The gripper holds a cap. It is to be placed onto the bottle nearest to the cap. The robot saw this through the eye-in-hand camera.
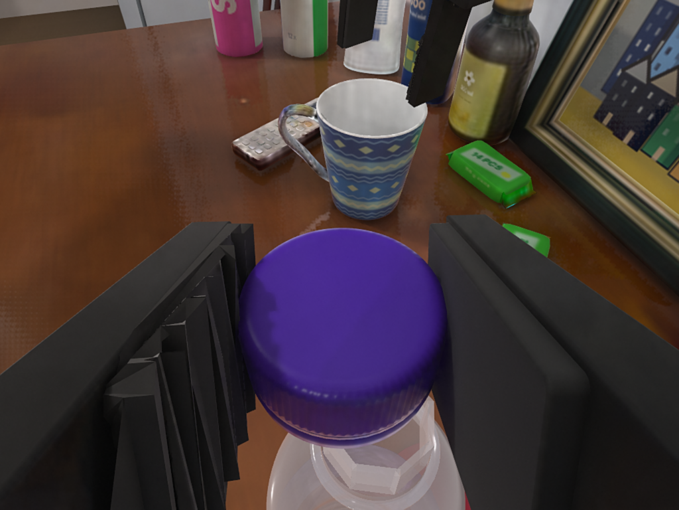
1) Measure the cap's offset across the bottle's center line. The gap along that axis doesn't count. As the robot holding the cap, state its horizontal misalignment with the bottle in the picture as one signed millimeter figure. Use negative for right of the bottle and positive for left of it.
+8.1 mm

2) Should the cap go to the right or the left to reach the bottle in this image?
The right

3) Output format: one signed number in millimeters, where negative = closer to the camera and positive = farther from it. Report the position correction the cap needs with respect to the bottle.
3.4

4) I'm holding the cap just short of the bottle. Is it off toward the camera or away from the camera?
It's off toward the camera.

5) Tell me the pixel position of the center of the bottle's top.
(379, 415)

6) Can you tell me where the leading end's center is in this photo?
(342, 357)

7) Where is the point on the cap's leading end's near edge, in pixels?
(328, 449)

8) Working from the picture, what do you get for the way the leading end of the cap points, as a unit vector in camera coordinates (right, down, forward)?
[0.00, 0.67, 0.75]

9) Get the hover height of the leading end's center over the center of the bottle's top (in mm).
28.1

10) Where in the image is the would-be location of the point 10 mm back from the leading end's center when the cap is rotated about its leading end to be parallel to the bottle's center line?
(343, 324)

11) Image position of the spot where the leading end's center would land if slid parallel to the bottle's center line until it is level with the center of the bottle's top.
(339, 426)

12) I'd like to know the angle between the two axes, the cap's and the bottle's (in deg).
1
